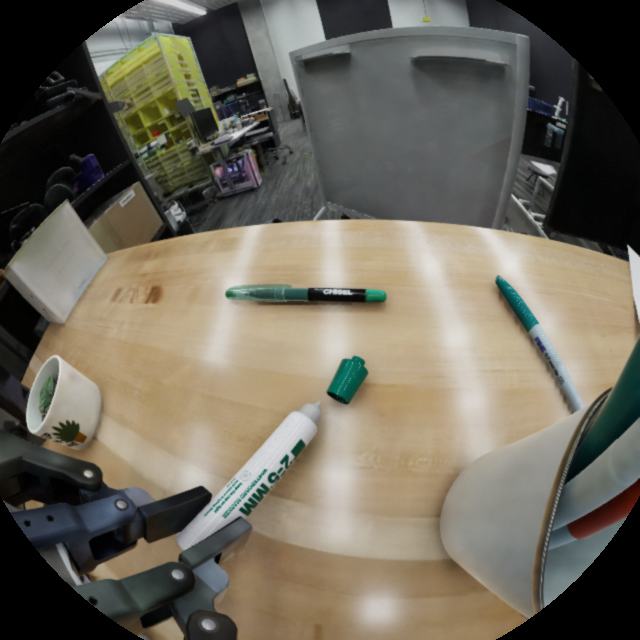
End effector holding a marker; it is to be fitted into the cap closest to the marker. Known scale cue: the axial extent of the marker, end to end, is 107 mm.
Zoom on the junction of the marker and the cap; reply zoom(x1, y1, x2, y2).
zoom(230, 340, 360, 470)
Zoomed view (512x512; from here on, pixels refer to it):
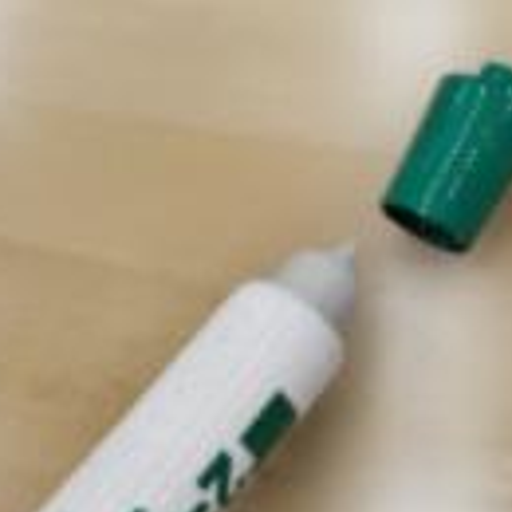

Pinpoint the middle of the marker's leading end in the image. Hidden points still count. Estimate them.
[354, 244]

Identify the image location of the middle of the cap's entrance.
[423, 229]

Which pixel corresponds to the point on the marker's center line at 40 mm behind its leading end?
[182, 456]

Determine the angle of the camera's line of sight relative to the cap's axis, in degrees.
77 degrees

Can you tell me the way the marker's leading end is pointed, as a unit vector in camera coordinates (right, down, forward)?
[0.54, -0.52, 0.66]

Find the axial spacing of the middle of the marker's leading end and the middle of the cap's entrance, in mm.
6.7 mm

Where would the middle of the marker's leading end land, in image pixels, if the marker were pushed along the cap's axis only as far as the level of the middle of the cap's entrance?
[377, 205]

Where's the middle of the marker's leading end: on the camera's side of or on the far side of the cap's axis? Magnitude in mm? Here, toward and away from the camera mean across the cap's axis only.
Can't tell exactly from this view: probably between 5.0 mm to the camera's side and 6.0 mm to the far side. I'd look again from closer, or from another side.

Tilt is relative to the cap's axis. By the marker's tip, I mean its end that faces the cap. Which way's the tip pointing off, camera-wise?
Away from the camera.

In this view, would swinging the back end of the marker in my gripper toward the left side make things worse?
Yes

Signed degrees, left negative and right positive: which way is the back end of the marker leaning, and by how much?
-5°

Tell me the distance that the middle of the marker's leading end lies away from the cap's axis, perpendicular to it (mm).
7.8 mm
